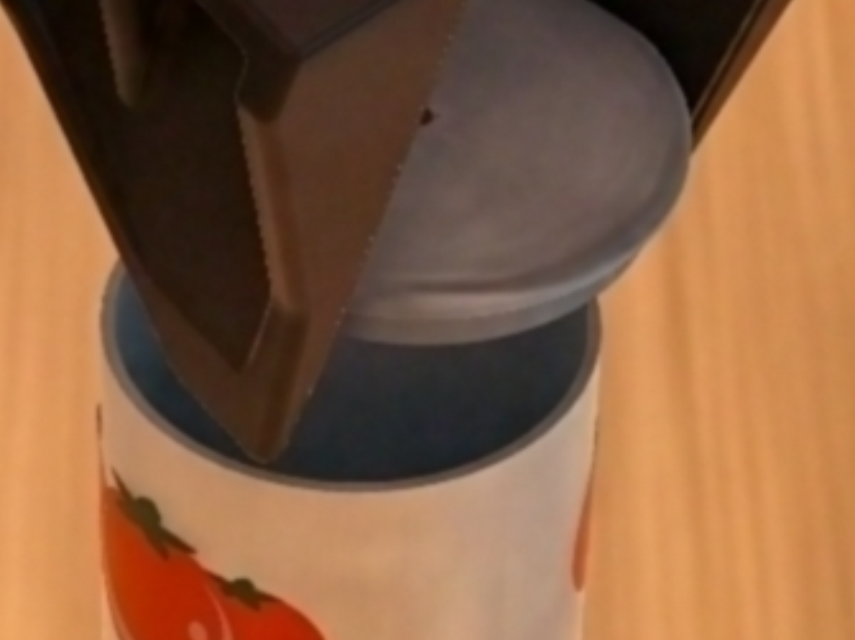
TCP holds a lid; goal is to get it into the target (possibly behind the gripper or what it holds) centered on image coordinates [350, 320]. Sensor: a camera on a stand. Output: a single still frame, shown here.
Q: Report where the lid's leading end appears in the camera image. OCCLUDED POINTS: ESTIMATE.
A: (417, 185)

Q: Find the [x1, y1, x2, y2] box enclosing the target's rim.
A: [113, 165, 587, 483]

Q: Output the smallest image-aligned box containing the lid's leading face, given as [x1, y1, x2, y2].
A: [176, 31, 658, 347]

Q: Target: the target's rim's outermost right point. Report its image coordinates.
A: (590, 328)

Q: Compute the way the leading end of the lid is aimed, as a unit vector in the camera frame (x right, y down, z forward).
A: [-0.01, 0.73, 0.68]

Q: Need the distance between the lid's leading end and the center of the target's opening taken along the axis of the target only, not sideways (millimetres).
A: 21 mm

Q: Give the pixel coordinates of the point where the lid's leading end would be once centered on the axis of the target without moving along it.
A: (356, 142)

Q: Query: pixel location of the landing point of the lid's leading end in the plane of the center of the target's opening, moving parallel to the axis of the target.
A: (410, 362)

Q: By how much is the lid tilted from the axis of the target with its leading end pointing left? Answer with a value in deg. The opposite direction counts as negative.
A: 0

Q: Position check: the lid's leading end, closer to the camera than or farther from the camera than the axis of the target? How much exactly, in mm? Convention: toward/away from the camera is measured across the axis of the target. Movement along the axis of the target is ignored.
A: closer, 5 mm

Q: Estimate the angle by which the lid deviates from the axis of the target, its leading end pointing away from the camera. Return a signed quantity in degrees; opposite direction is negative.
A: 0
